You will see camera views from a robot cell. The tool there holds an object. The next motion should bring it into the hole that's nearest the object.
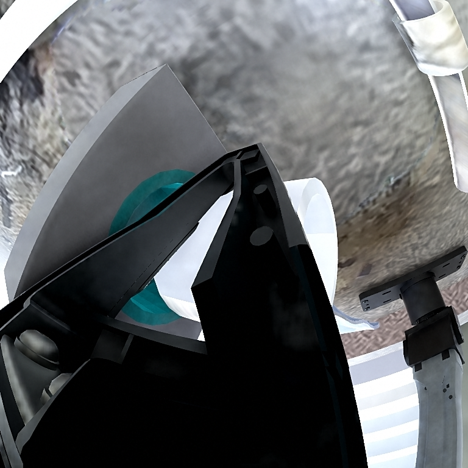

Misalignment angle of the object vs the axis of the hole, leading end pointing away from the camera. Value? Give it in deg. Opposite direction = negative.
7
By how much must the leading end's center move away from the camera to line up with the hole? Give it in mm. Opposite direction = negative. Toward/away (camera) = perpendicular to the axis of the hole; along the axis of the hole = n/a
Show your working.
Leading end at (203, 258), hole at (177, 251)
Gap along the axis ≈ 5.2 mm
Pushed straight in, it lands at (192, 254)
Its miss has a component of 15.8 px away from the camera
Scale that way ≈ 1.88 px/mm
Offset = 15.8 / 1.88 = 8.4 mm
Answer: -8.4
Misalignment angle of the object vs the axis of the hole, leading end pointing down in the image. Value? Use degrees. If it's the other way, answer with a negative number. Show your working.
Leading end at (203, 258)
30 mm back along its center line: (281, 261)
If it were straight, that would be at (281, 282)
The difference has a component of 19.2 px up in the image
At about 3.47 px/mm, that's 19.2 / 3.47 = 5.5 mm
Its back end leans asin(5.5 / 30) = 11° that way, so its leading end points down in the image
Answer: 11
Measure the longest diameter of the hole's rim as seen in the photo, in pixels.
134 px
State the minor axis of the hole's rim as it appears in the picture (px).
96 px
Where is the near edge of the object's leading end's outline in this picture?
(153, 242)
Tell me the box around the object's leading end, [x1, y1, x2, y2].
[151, 196, 238, 319]
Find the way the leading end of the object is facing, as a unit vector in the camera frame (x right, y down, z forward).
[-0.81, 0.03, 0.59]
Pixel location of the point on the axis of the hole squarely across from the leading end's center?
(188, 255)
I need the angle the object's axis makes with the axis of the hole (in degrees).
12°
